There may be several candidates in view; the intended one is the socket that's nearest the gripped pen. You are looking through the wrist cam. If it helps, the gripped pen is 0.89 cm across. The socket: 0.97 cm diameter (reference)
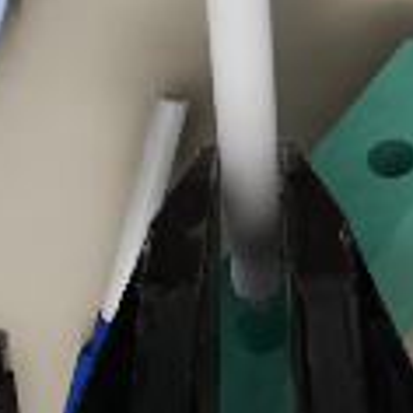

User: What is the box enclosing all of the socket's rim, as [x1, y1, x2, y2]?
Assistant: [234, 301, 291, 354]
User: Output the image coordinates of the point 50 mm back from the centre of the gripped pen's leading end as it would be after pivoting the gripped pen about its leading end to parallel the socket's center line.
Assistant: [181, 96]
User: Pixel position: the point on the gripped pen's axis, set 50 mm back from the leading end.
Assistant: [241, 39]
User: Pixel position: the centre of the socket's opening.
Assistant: [262, 327]
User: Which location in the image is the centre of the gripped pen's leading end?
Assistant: [259, 309]
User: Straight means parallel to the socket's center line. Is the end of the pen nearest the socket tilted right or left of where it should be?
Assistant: left
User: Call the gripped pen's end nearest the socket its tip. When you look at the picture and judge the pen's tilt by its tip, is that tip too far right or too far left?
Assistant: The tip is too far left.
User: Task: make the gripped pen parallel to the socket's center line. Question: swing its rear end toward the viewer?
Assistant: Yes
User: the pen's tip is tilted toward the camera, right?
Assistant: yes
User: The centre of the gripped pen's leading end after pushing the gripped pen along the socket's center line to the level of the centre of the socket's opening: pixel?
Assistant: [261, 316]
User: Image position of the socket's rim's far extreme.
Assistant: [254, 304]
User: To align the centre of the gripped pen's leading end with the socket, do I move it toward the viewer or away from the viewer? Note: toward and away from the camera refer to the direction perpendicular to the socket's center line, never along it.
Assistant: Toward
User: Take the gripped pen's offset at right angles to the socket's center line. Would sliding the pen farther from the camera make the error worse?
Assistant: Yes
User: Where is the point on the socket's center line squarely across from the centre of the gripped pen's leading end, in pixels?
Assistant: [260, 321]
